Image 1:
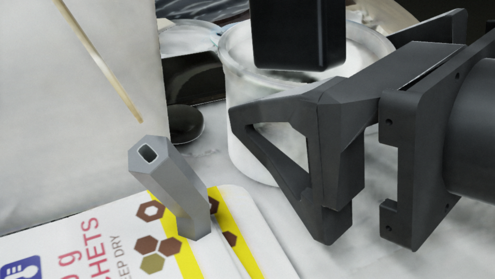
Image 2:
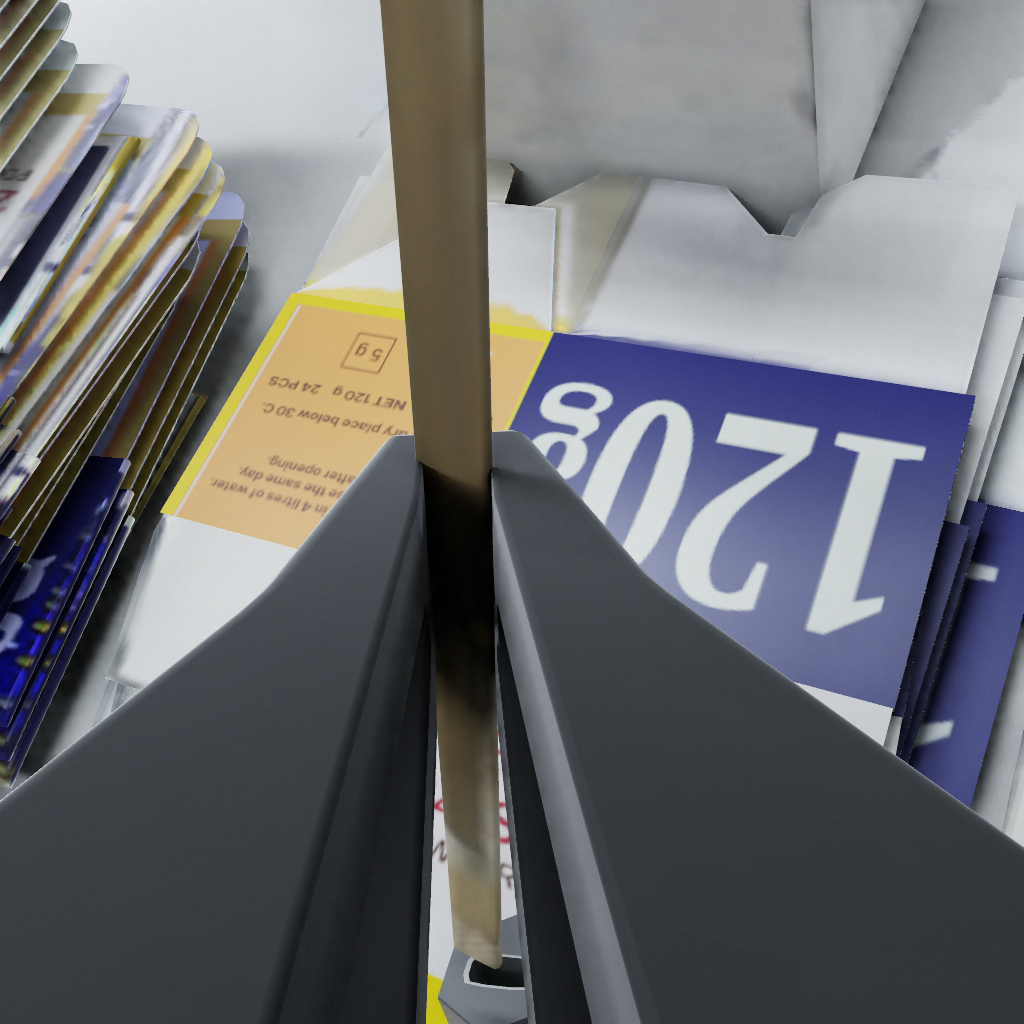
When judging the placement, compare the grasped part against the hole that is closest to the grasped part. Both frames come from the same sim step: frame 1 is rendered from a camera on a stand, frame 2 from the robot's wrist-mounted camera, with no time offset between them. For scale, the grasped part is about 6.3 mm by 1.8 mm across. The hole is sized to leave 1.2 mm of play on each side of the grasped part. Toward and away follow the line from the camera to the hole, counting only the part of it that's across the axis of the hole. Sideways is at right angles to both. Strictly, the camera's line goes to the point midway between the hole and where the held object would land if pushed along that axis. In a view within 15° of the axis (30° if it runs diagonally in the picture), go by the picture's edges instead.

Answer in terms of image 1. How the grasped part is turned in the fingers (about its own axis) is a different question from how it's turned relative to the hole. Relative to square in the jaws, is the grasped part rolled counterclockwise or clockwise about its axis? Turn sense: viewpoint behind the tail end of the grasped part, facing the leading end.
clockwise
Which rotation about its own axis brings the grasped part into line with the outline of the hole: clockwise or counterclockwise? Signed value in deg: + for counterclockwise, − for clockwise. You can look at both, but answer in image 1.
+15.3
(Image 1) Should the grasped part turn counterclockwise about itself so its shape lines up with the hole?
yes
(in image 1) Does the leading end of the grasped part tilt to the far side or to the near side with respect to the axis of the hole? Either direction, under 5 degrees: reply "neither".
near side
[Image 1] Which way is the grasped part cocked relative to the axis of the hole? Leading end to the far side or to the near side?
near side
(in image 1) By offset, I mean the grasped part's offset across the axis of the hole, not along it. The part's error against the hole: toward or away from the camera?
Away
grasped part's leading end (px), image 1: (140, 118)
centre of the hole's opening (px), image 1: (147, 153)
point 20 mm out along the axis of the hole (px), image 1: (117, 119)
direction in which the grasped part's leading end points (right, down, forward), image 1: [0.37, 0.71, 0.60]
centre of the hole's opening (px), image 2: (501, 971)
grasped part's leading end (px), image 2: (477, 952)
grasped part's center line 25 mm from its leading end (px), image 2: (472, 835)
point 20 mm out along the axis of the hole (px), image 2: (464, 870)
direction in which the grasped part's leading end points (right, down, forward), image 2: [0.00, 0.75, 0.66]
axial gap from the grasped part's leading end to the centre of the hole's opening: 12.7 mm
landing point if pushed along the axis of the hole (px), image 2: (501, 1014)
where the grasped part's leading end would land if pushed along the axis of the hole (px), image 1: (157, 139)
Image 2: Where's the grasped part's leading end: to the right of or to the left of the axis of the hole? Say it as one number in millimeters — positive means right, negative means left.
-1.9
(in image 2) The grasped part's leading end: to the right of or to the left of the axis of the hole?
left
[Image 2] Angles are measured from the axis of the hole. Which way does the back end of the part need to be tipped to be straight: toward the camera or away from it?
The back end needs to be tipped away from the camera.
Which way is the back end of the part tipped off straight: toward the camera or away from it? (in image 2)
The back end is tipped toward the camera.
